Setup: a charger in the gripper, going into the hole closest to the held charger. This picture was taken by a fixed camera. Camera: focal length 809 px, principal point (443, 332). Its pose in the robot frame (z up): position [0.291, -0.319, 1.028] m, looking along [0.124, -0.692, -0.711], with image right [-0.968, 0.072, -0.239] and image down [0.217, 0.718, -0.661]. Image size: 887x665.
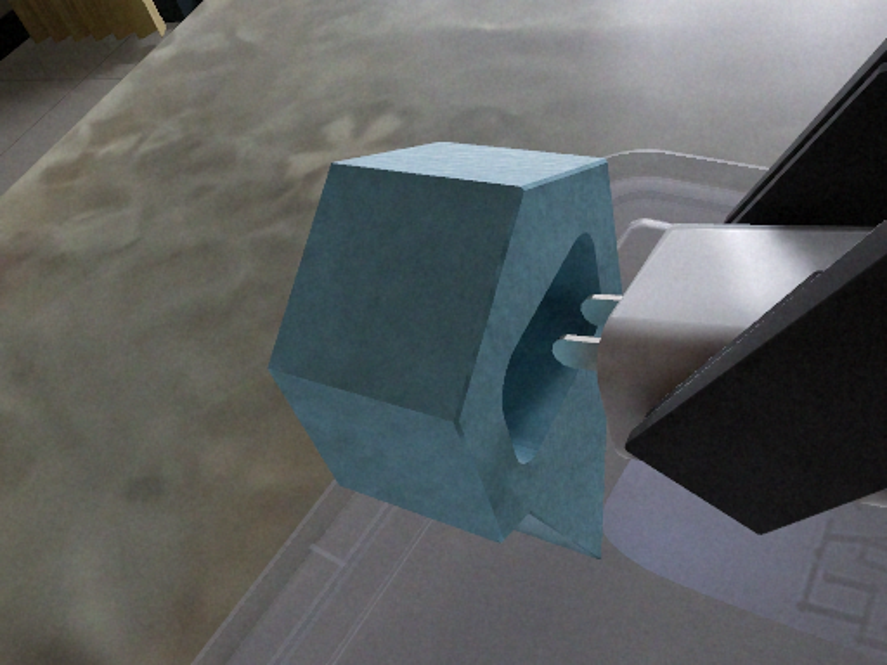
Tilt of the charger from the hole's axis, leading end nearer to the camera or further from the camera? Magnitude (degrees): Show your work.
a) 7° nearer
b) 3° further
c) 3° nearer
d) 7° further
Leading end at (568, 328)
20 mm back along its center line: (674, 339)
If it were straight, that would be at (676, 351)
The difference has a component of 3.3 px nearer to the camera
At about 1.3 px/mm, that's 3.3 / 1.3 = 2.5 mm
Its rear end leans asin(2.5 / 20) = 7° that way, so its leading end points further from the camera
Final answer: d
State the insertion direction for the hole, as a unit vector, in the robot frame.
[0.85, -0.53, 0.00]
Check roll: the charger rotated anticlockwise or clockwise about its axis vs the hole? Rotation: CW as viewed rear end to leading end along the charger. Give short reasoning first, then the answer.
Across its leading end, its midline runs from (565, 317) to (571, 340)
Matched to the hole, that would run from (564, 318) to (572, 338)
So it's rolled about 10° clockwise
Final answer: clockwise
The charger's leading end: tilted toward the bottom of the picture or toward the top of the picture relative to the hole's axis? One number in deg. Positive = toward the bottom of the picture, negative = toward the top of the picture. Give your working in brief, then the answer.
Leading end at (568, 328)
20 mm back along its center line: (674, 339)
If it were straight, that would be at (676, 351)
The difference has a component of 11.4 px toward the top of the picture
At about 5.83 px/mm, that's 11.4 / 5.83 = 2.0 mm
Its rear end leans asin(2.0 / 20) = 6° that way, so its leading end points toward the bottom of the picture
Final answer: 6
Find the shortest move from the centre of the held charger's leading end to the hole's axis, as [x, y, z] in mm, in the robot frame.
[0.2, 0.3, -5.6]
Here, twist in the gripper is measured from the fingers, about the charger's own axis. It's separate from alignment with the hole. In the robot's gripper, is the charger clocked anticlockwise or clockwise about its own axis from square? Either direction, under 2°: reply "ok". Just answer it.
clockwise
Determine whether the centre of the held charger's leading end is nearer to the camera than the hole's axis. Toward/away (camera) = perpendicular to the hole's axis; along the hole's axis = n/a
yes
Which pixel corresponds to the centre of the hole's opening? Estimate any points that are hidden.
(557, 346)
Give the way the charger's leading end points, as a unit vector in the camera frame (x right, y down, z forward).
[-0.81, -0.09, 0.58]
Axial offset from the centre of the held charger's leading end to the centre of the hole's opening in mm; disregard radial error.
3.0 mm
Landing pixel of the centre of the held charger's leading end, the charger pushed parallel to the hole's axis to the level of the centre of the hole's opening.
(553, 325)
